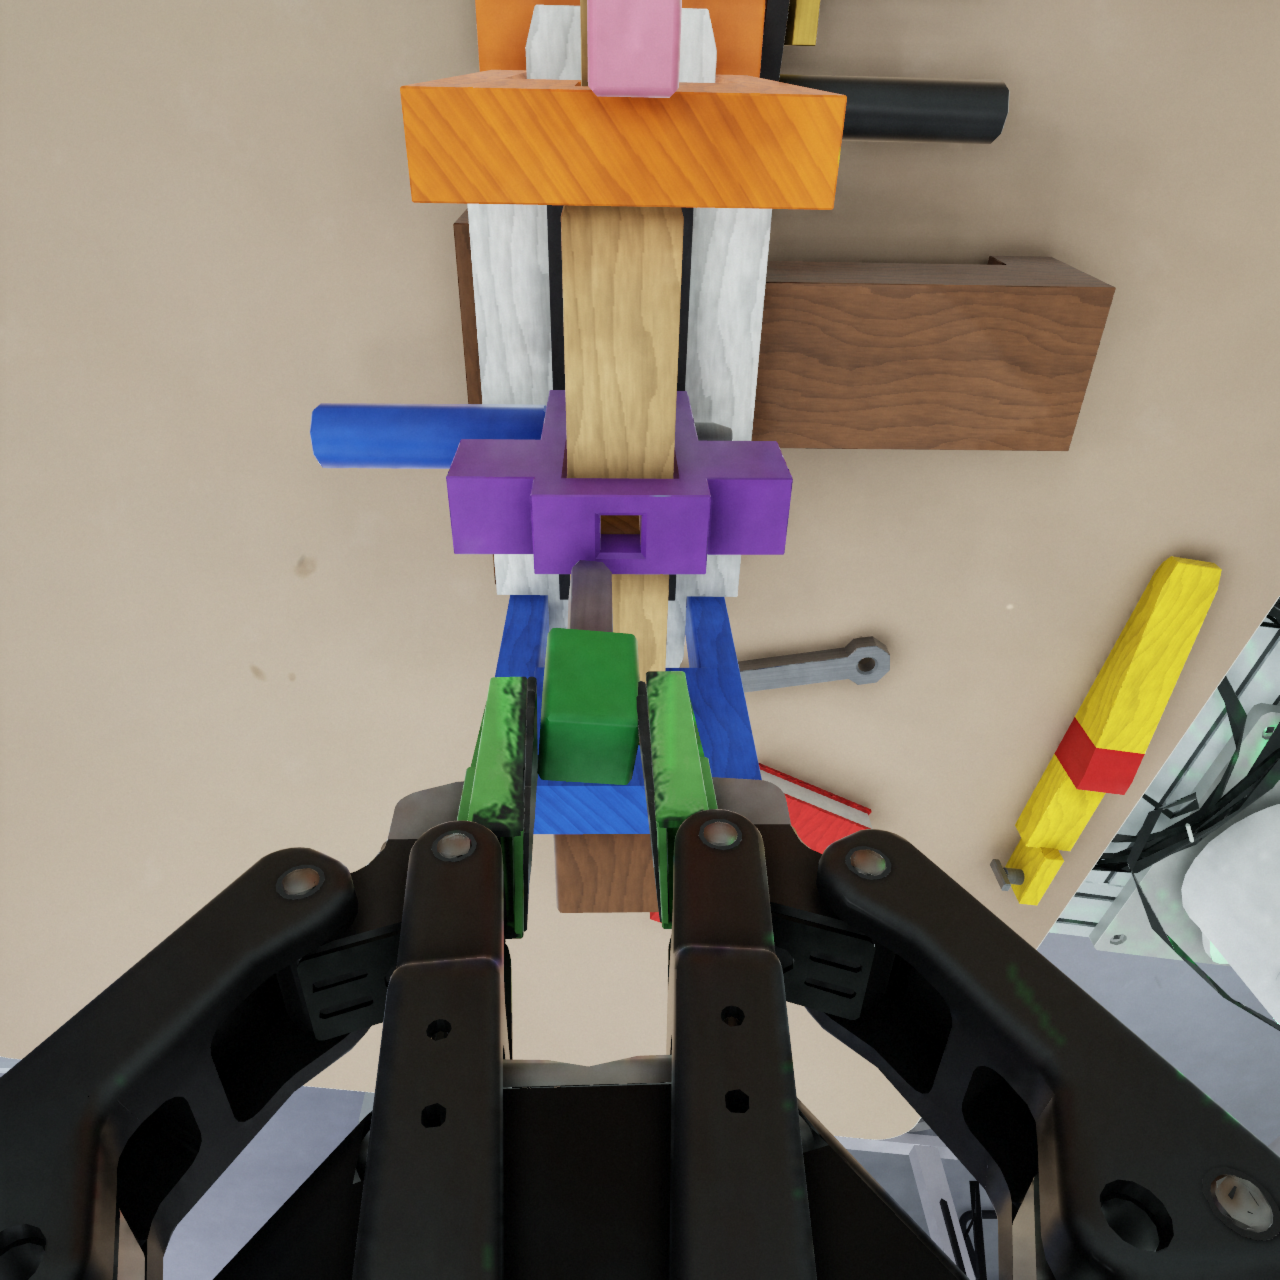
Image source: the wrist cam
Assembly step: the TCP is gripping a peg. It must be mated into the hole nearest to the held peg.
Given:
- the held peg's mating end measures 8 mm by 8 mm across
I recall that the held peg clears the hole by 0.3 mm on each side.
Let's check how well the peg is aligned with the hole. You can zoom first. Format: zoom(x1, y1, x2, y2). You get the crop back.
zoom(470, 460, 690, 680)
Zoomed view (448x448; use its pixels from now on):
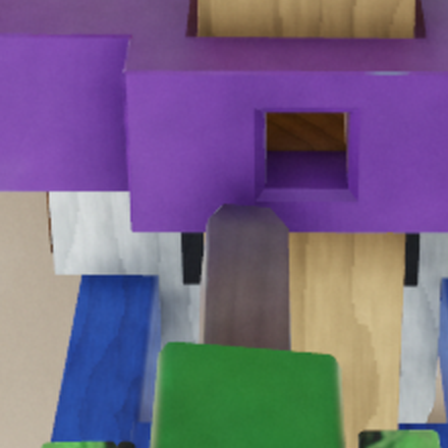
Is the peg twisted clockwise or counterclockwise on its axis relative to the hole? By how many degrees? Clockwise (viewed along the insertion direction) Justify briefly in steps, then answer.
Across its leading end, its midline runs from (215, 222) to (273, 227)
Matched to the hole, that would run from (215, 225) to (273, 224)
So it's rolled about 7° clockwise
Final answer: 7 degrees clockwise
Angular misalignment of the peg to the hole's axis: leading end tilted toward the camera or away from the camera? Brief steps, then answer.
If it were straight, the peg would be seen about 29° from end-on
It's seen about 35° from end-on
Its back end leans 35 - 29 = 6° away from the camera, so its leading end points toward the camera
Final answer: Toward
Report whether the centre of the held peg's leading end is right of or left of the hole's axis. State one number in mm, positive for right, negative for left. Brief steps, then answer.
Leading end at (244, 224), hole at (306, 155)
Gap along the axis ≈ 1.7 mm
Pushed straight in, it lands at (244, 216)
Its miss has a component of 61.2 px left
Scale that way ≈ 9.88 px/mm
Offset = 61.2 / 9.88 = 6.2 mm
Final answer: -6.2
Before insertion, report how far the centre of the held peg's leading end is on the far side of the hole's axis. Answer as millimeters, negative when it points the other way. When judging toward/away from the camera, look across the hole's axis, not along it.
7.1
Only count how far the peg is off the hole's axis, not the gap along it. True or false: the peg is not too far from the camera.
False
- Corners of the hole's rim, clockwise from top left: (259, 112), (354, 112), (352, 196), (260, 196)
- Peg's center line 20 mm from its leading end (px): (243, 349)
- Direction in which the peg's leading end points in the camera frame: [-0.04, -0.64, 0.77]
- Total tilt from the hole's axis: 7 degrees
